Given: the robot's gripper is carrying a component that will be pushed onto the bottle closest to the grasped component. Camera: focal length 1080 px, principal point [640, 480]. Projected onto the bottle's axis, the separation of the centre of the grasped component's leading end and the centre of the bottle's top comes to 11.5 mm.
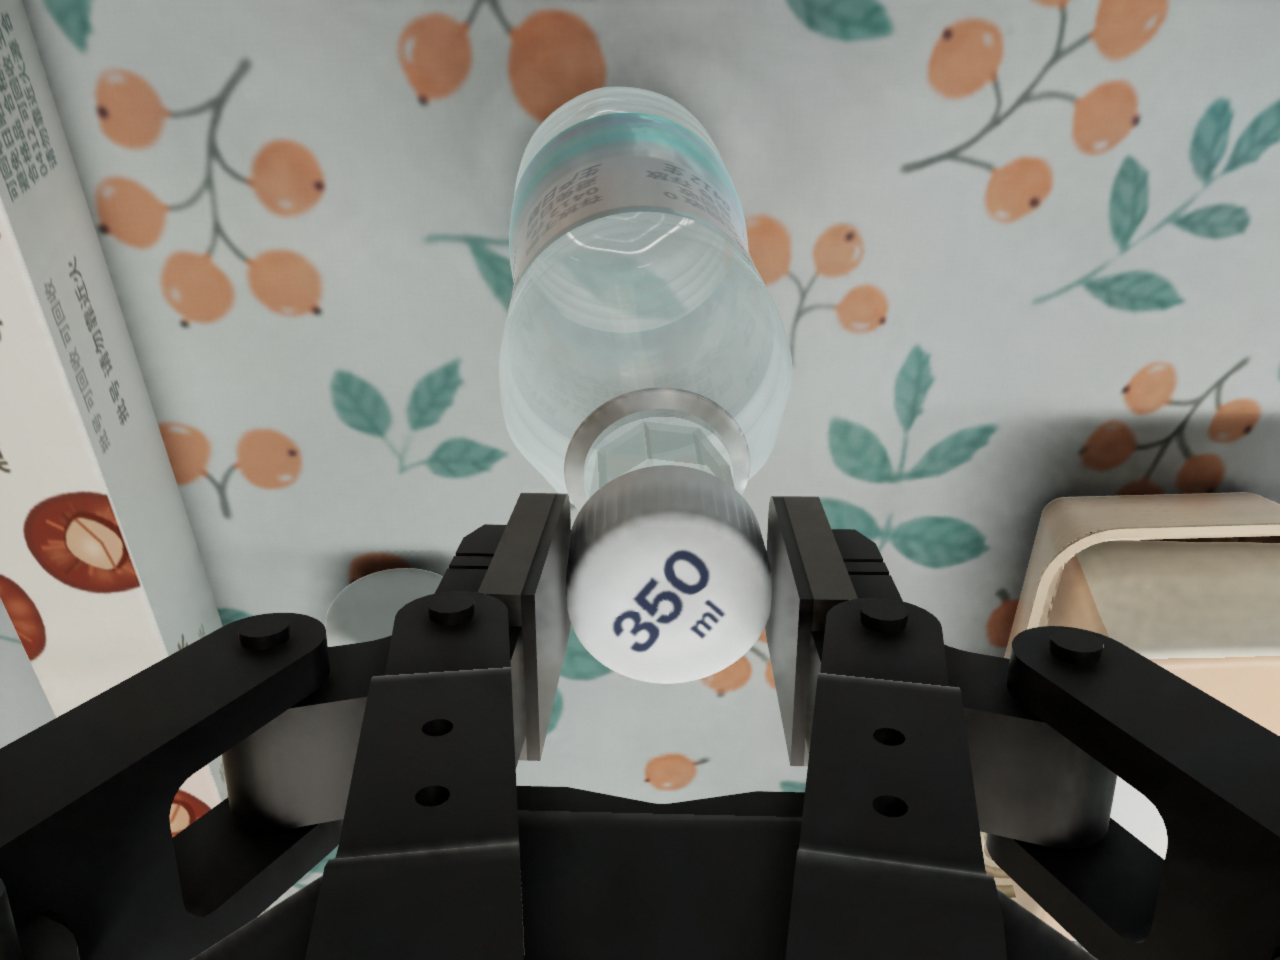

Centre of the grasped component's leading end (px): [665, 551]
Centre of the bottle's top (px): [663, 519]
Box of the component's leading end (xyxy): [568, 464, 761, 630]
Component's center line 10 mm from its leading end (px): [668, 586]
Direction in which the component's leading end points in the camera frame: [-0.03, -0.46, 0.89]
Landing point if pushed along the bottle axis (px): [659, 507]
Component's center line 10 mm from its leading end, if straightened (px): [670, 593]
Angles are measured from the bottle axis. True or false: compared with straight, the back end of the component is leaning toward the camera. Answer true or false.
true
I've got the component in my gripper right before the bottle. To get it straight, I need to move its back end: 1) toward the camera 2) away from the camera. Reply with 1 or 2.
2
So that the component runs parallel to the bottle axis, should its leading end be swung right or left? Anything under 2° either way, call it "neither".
neither
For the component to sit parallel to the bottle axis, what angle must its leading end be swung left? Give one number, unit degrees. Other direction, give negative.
1
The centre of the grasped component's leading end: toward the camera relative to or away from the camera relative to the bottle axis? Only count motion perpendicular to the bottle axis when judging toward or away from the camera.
Toward
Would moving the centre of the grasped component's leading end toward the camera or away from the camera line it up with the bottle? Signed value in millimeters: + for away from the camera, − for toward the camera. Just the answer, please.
2.6
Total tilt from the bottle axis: 7°
